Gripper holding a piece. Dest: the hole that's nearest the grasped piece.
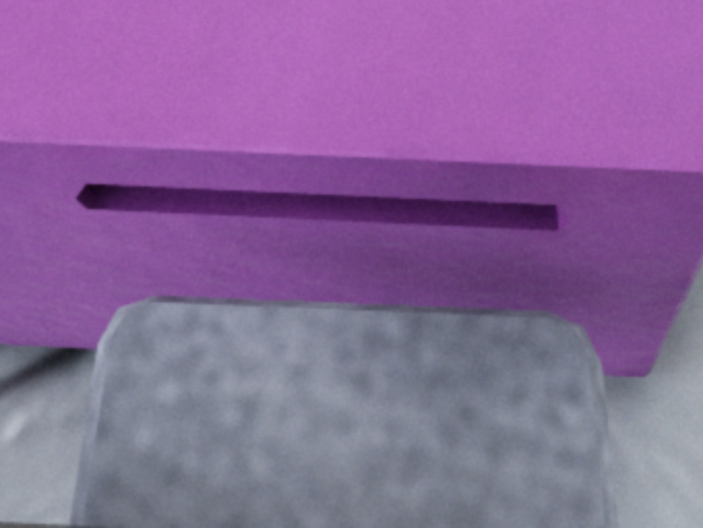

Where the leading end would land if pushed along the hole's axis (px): [352, 221]
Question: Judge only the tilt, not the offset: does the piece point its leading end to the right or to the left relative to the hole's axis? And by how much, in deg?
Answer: Left, 1°
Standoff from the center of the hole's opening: 10.2 mm
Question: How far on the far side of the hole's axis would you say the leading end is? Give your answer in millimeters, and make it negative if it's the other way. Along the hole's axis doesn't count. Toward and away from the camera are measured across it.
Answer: 3.5
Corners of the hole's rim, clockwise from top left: [69, 182], [571, 205], [564, 231], [78, 208]
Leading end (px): [349, 302]
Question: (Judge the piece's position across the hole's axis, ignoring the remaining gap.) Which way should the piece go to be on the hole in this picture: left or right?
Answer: left
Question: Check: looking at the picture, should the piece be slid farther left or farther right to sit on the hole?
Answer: Farther left
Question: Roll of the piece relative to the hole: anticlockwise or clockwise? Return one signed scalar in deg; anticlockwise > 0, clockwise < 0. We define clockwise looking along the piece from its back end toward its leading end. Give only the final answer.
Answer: 0
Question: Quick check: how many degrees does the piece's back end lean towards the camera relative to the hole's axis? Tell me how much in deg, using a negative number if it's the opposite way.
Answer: 2
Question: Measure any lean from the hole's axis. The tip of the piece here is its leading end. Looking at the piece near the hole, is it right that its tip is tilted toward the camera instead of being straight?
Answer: No
